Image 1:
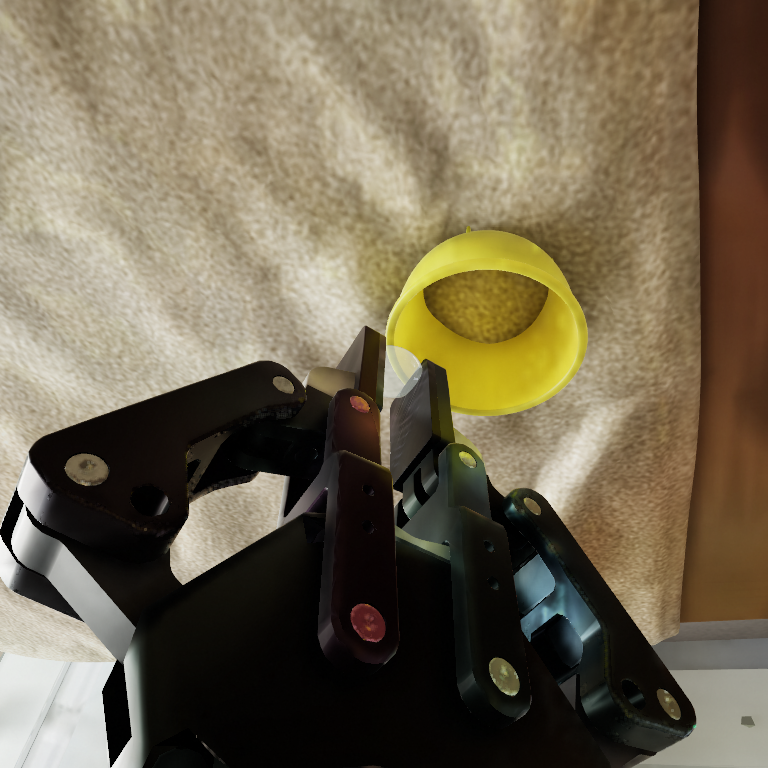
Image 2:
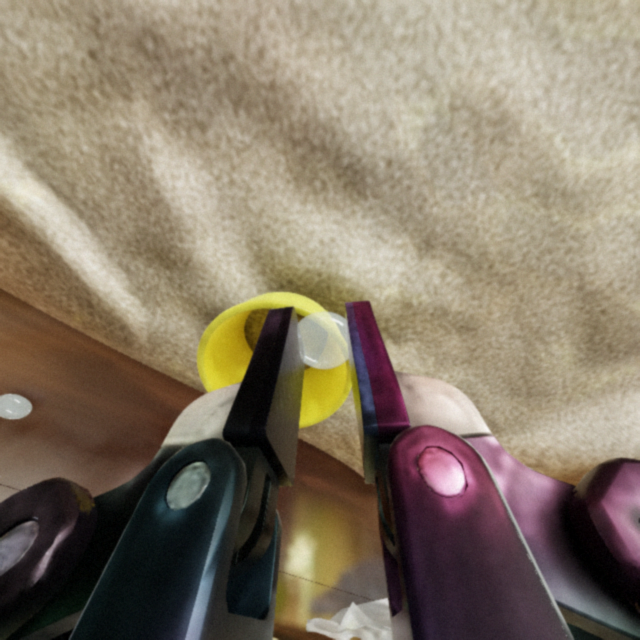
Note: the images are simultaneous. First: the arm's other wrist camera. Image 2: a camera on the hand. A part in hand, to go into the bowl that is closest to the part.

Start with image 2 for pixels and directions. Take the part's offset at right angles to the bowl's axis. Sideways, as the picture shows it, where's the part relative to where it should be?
Too far right
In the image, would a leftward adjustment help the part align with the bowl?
Yes
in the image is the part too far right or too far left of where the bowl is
too far right
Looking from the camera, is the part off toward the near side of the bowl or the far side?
Near side
